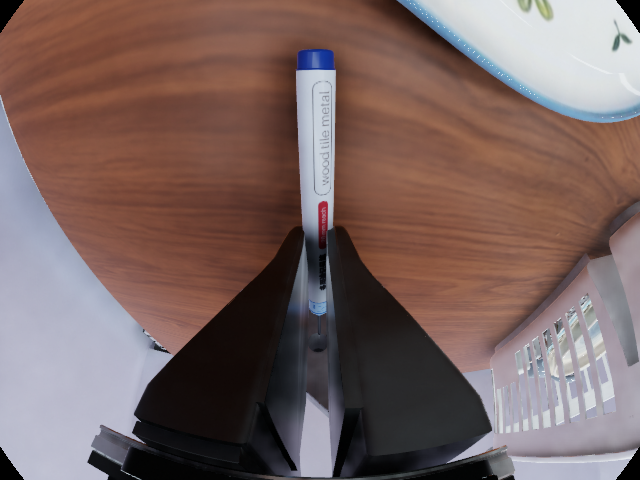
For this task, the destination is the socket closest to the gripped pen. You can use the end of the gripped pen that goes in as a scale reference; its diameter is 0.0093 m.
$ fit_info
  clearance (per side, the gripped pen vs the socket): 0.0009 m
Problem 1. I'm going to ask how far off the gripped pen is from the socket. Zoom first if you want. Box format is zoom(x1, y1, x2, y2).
zoom(280, 280, 380, 380)
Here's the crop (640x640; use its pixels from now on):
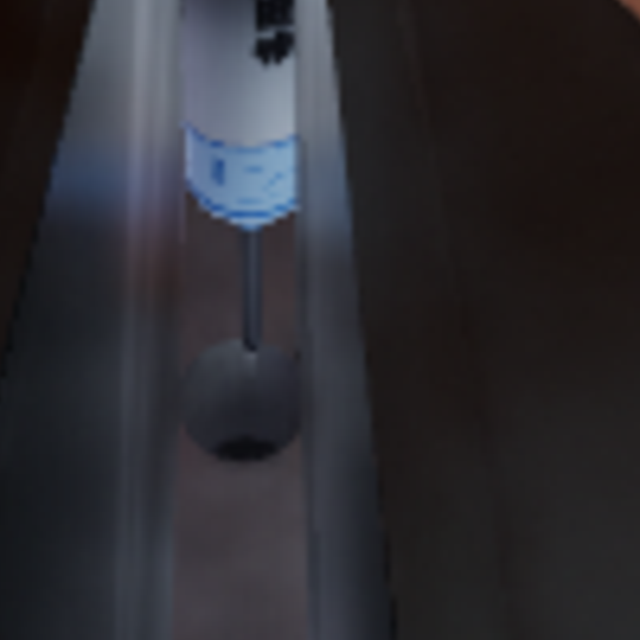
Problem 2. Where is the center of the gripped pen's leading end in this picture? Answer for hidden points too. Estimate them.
(252, 347)
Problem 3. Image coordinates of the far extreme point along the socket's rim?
(242, 339)
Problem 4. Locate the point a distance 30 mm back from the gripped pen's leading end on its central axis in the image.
(248, 117)
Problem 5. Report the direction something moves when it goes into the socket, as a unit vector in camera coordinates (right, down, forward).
[0.00, 0.66, 0.75]
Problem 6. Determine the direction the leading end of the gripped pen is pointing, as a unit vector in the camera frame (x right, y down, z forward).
[0.01, 0.80, 0.59]
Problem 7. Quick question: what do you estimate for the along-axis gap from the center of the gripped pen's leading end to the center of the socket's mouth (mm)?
2.5 mm
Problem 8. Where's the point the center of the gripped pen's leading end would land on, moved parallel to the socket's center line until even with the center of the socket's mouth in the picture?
(252, 357)
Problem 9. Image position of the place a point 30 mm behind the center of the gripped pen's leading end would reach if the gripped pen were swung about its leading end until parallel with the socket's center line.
(251, 195)
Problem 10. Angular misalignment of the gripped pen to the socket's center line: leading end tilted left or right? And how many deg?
Right, 0.1°
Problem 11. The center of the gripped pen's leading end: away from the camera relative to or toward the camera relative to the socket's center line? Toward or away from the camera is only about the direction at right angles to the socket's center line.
Away
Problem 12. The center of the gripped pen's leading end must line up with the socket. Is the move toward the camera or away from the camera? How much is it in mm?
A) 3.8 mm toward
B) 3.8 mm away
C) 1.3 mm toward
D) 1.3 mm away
A
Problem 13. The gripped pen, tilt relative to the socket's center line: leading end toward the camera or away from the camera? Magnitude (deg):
Toward, 12.4°
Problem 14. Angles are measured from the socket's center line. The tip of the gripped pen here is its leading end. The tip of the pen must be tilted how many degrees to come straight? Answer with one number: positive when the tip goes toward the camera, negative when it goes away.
-12.4°
